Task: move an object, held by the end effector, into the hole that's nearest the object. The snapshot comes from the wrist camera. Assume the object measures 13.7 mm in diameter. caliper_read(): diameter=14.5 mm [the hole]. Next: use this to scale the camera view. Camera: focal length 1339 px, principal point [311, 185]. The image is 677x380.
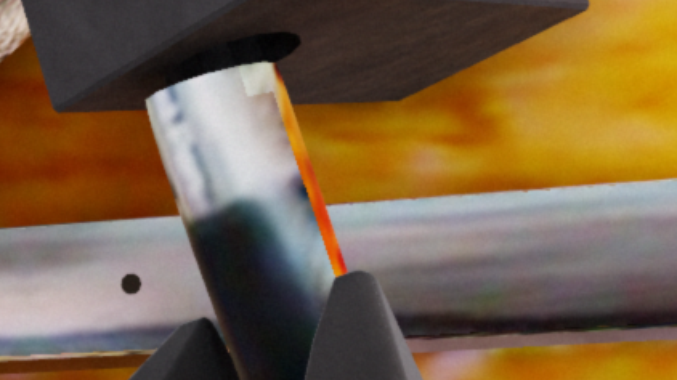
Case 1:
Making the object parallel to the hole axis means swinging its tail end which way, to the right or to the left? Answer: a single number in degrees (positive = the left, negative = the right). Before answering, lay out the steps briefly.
Leading end at [210, 81]
20 mm back along its center line: [275, 278]
If it were straight, that would be at [273, 278]
The difference has a component of 1.7 px to the right
At about 10.56 px/mm, that's 1.7 / 10.56 = 0.2 mm
Its tail end leans asin(0.2 / 20) = 1° that way, so its leading end points to the left
Final answer: 1
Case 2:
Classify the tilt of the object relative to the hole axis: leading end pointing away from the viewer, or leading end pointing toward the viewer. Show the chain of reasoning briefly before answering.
If it were straight, the object would be seen about 76° from end-on
It's seen about 81° from end-on
Its tail end leans 81 - 76 = 5° away from the viewer, so its leading end points toward the viewer
Final answer: toward
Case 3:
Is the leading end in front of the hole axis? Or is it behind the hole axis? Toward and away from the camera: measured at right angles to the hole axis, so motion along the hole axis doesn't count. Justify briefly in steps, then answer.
Leading end at [210, 81], hole at [232, 61]
Gap along the axis ≈ 2.2 mm
Pushed straight in, it lands at [203, 59]
Its miss has a component of 9.9 px toward the viewer
Scale that way ≈ 2.68 px/mm
Offset = 9.9 / 2.68 = 3.7 mm
Final answer: in front
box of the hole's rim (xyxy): [164, 31, 300, 88]
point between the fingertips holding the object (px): [297, 344]
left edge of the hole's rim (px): [163, 82]
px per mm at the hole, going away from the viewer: 2.6
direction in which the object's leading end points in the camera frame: [-0.31, -0.95, 0.06]
